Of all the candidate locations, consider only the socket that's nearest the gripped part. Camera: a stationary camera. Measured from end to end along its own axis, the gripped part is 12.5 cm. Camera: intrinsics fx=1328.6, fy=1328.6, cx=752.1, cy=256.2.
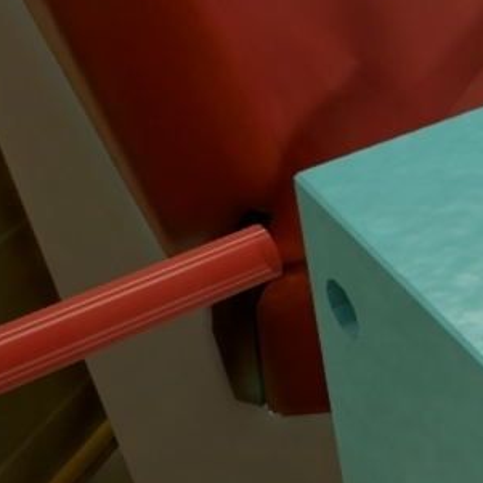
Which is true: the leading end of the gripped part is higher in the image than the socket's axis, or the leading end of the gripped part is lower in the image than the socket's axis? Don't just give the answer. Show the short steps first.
Leading end at [267, 249], socket at [342, 308]
Gap along the axis ≈ 6.0 mm
Pushed straight in, it lands at [324, 227]
Its miss has a component of 81.8 px up in the image
Scale that way ≈ 9.81 px/mm
Offset = 81.8 / 9.81 = 8.3 mm
Answer: higher
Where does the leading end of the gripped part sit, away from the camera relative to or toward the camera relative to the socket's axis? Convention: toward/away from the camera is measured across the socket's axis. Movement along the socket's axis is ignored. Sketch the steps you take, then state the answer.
Leading end at [267, 249], socket at [342, 308]
Gap along the axis ≈ 6.0 mm
Pushed straight in, it lands at [324, 227]
Its miss has a component of 16.3 px toward the camera
Scale that way ≈ 3.14 px/mm
Offset = 16.3 / 3.14 = 5.2 mm
Answer: toward
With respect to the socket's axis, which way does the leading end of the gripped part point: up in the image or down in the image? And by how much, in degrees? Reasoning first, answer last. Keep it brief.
Leading end at [267, 249]
20 mm back along its center line: [59, 335]
If it were straight, that would be at [56, 331]
The difference has a component of 4.9 px down in the image
At about 11.29 px/mm, that's 4.9 / 11.29 = 0.4 mm
Its rear end leans asin(0.4 / 20) = 1° that way, so its leading end points up in the image
Answer: up, 1°
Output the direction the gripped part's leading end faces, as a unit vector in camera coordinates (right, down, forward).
[0.72, -0.39, 0.57]
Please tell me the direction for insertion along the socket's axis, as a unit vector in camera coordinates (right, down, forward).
[0.74, -0.37, 0.56]
